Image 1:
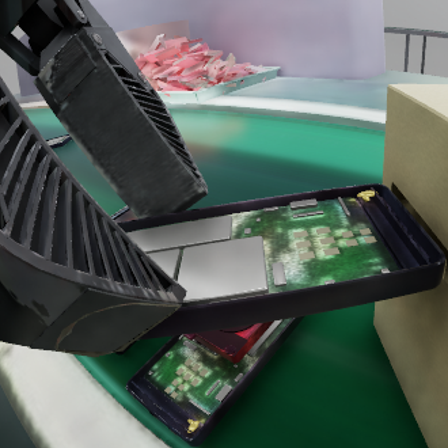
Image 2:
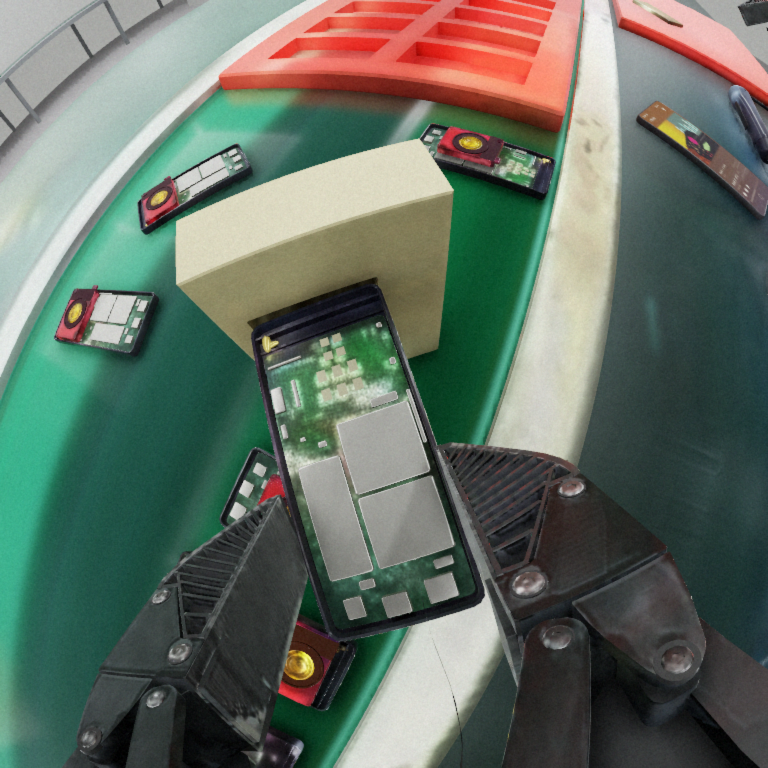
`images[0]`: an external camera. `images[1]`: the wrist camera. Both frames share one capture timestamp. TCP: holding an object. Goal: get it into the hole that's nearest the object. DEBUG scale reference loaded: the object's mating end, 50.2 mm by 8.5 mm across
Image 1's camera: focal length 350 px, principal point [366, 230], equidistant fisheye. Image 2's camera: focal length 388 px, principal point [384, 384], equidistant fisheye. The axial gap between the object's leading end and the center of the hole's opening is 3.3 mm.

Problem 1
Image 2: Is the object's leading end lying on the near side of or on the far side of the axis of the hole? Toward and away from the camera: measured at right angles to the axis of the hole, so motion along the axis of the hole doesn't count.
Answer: near side
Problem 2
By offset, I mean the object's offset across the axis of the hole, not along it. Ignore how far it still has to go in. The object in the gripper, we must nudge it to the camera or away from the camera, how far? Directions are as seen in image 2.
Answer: Away from the camera, 2.3 mm.
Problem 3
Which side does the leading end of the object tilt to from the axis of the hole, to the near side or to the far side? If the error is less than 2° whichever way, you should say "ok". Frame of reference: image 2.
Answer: ok
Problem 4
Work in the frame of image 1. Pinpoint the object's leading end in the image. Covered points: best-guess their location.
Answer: [411, 226]
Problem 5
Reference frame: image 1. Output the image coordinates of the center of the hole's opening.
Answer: [420, 230]
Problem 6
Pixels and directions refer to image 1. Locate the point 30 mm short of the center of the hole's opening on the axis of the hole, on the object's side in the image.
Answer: [325, 245]
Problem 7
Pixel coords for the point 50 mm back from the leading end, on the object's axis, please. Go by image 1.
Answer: [244, 253]
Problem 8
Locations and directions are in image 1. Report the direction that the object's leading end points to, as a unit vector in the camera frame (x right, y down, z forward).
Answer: [0.95, -0.15, 0.26]
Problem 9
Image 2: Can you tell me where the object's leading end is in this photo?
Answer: [314, 308]
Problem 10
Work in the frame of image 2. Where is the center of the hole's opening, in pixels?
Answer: [313, 304]
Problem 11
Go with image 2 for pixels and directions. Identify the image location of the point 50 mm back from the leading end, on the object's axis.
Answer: [352, 439]
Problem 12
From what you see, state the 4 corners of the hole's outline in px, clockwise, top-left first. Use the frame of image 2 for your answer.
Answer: [246, 321], [377, 276], [379, 289], [255, 332]
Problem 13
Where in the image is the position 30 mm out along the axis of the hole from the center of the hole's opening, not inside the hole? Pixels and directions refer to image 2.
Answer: [333, 376]
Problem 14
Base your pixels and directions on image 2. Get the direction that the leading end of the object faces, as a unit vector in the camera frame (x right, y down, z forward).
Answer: [-0.30, -0.90, 0.31]
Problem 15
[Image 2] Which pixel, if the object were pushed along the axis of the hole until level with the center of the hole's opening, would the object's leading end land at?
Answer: [312, 301]
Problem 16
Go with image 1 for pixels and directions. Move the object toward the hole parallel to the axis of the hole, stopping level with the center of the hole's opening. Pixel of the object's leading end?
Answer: [421, 224]
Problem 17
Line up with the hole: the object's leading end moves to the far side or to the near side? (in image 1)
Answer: far side
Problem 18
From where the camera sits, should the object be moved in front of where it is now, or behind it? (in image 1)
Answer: behind
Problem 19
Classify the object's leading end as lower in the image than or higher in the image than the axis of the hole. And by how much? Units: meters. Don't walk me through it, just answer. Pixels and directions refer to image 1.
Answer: higher, 0.0017 m
